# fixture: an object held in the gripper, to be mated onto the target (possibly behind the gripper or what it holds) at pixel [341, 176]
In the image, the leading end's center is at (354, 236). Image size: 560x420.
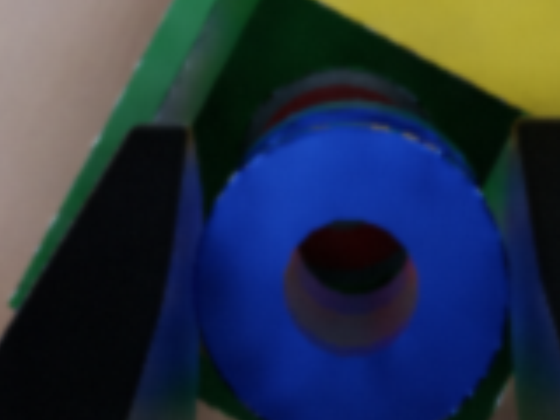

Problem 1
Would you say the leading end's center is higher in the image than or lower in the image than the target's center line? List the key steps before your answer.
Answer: Leading end at (354, 236), target at (341, 176)
Gap along the axis ≈ 17.7 mm
Pushed straight on, it lands at (354, 203)
Its miss has a component of 26.5 px down in the image
Scale that way ≈ 11.67 px/mm
Offset = 26.5 / 11.67 = 2.3 mm
So: Lower

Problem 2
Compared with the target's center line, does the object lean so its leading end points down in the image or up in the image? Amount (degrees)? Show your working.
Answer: Leading end at (354, 236)
10 mm back along its center line: (351, 271)
If it were straight, that would be at (353, 261)
The difference has a component of 10.3 px down in the image
At about 15.69 px/mm, that's 10.3 / 15.69 = 0.7 mm
Its back end leans asin(0.7 / 10) = 4° that way, so its leading end points up in the image
So: 4° up

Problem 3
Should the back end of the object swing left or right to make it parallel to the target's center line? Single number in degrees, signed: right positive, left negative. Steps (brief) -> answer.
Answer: Leading end at (354, 236)
10 mm back along its center line: (351, 271)
If it were straight, that would be at (353, 261)
The difference has a component of 1.9 px left
At about 15.21 px/mm, that's 1.9 / 15.21 = 0.1 mm
Its back end leans asin(0.1 / 10) = 1° that way, so its leading end points right
So: 1
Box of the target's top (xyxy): [233, 67, 450, 288]
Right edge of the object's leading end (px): (490, 237)
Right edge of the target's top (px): (450, 177)
